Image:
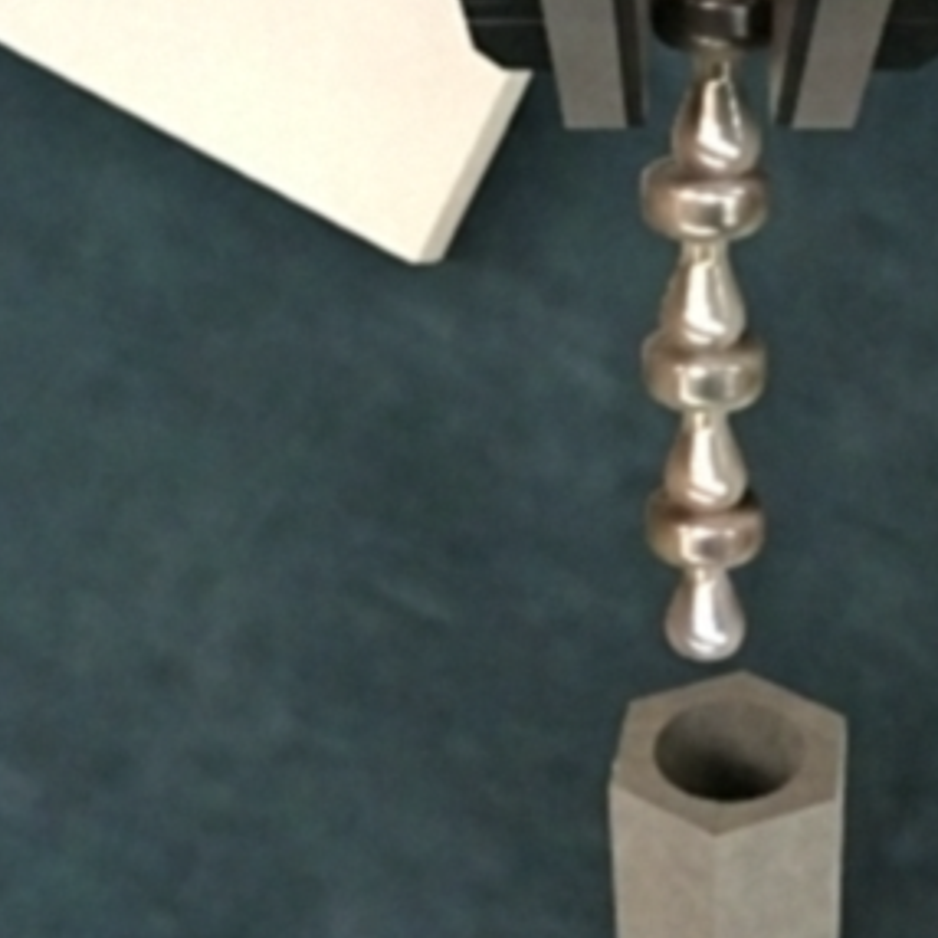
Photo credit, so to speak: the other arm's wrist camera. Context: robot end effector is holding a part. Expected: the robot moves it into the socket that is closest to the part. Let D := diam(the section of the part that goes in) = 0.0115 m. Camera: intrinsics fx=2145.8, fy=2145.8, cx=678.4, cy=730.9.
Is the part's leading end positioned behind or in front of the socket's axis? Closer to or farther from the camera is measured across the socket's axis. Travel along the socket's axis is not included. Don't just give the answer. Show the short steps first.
Leading end at (705, 647), socket at (729, 749)
Gap along the axis ≈ 9.3 mm
Pushed straight in, it lands at (706, 718)
Its miss has a component of 31.4 px away from the viewer
Scale that way ≈ 6.47 px/mm
Offset = 31.4 / 6.47 = 4.9 mm
Answer: behind

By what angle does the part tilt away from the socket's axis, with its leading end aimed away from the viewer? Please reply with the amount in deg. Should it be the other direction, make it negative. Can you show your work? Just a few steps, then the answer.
Leading end at (705, 647)
50 mm back along its center line: (706, 148)
If it were straight, that would be at (696, 181)
The difference has a component of 38.3 px away from the viewer
At about 5.31 px/mm, that's 38.3 / 5.31 = 7.2 mm
Its rear end leans asin(7.2 / 50) = 8° that way, so its leading end points toward the viewer
Answer: -8

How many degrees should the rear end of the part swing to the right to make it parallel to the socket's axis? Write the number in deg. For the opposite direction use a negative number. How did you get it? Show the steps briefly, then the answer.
Leading end at (705, 647)
50 mm back along its center line: (706, 148)
If it were straight, that would be at (696, 181)
The difference has a component of 10.3 px to the right
At about 11.73 px/mm, that's 10.3 / 11.73 = 0.9 mm
Its rear end leans asin(0.9 / 50) = 1° that way, so its leading end points to the left
Answer: -1

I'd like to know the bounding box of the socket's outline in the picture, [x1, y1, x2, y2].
[653, 700, 805, 802]

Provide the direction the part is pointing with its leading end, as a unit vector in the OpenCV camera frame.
[0.00, 0.84, 0.54]

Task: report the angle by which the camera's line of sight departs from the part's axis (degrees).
60°
